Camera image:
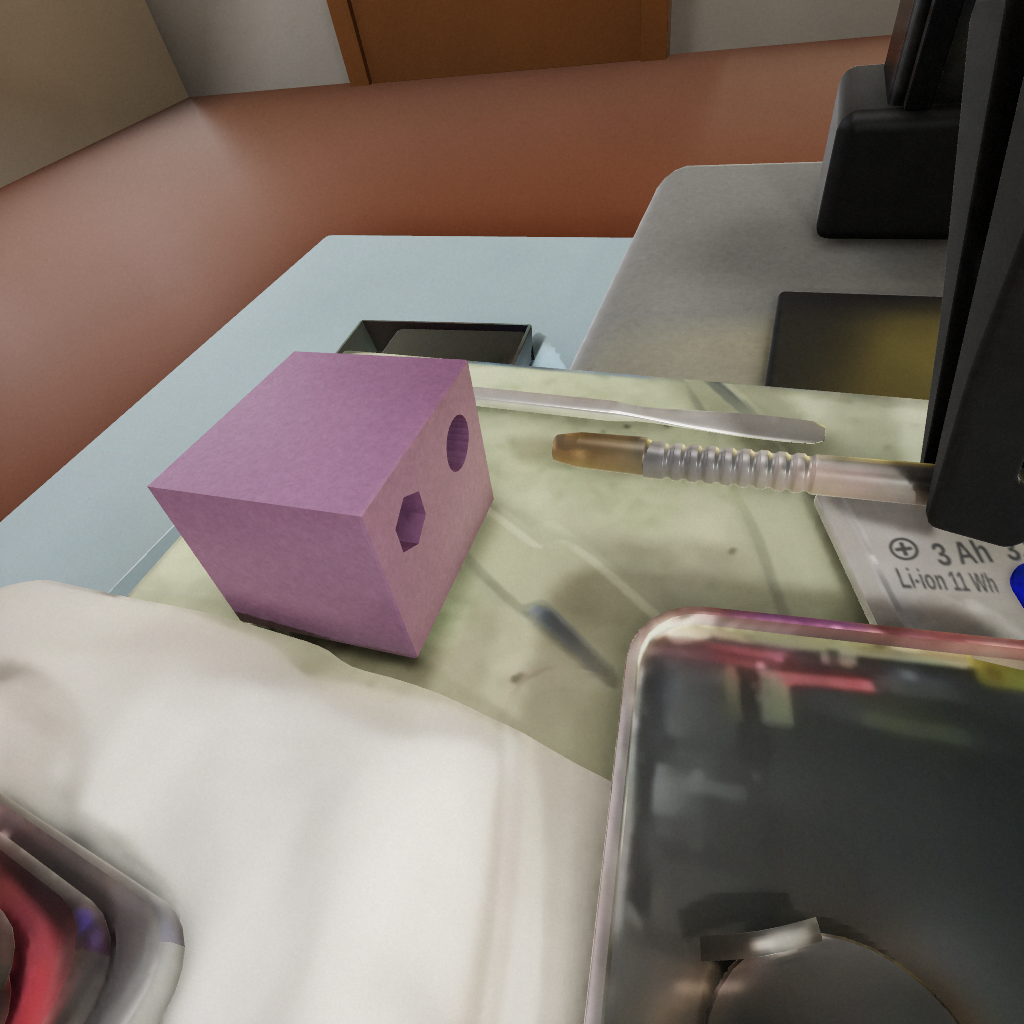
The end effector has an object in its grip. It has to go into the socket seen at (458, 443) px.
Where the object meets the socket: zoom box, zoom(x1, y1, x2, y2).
zoom(330, 280, 710, 660)
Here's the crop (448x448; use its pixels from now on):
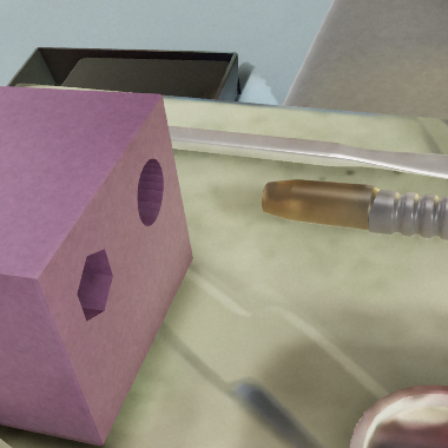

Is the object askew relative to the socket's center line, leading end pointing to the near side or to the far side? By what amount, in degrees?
far side, 1°

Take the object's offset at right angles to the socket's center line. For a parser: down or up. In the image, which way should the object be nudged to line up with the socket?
down

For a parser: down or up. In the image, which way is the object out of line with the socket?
up

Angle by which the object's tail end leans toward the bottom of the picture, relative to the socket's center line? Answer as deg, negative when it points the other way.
0

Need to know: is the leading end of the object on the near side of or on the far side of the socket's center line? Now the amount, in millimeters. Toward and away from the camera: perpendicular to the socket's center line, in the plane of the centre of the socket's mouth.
far side, 10.5 mm

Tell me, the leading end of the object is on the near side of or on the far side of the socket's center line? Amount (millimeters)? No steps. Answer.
far side, 10.5 mm
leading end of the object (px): x=264, y=197
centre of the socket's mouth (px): x=150, y=192
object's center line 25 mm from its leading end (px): x=403, y=210
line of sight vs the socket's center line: 67°
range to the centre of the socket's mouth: 13.0 cm
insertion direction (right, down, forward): [-0.95, -0.12, 0.30]
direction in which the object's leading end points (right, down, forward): [-0.94, -0.12, 0.31]
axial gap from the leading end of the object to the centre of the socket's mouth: 18.4 mm
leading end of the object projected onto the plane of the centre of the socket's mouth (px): x=172, y=188
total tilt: 1°
